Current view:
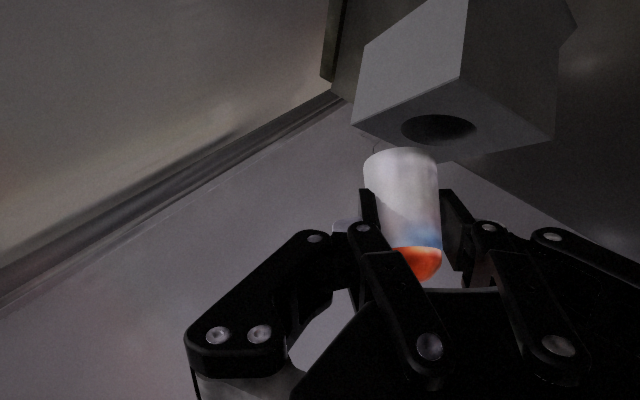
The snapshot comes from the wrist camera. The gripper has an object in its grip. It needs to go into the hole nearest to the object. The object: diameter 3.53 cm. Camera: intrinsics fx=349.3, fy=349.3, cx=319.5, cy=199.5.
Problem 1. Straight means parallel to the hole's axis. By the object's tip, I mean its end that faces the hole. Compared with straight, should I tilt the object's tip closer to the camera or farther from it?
Closer to the camera.
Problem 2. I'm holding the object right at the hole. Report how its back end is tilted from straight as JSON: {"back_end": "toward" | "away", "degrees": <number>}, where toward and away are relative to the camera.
{"back_end": "toward", "degrees": 7}
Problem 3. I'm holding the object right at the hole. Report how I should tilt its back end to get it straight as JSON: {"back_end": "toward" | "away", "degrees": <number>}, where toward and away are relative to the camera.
{"back_end": "away", "degrees": 7}
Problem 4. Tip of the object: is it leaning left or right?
Left.
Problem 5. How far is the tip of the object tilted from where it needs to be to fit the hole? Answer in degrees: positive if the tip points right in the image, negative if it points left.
-13°
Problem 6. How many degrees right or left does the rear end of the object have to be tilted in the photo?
13° left.
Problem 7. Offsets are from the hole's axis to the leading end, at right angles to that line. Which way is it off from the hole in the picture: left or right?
Left
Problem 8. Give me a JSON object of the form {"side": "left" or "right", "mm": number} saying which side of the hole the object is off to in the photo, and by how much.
{"side": "left", "mm": 16.3}
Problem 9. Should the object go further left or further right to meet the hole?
right
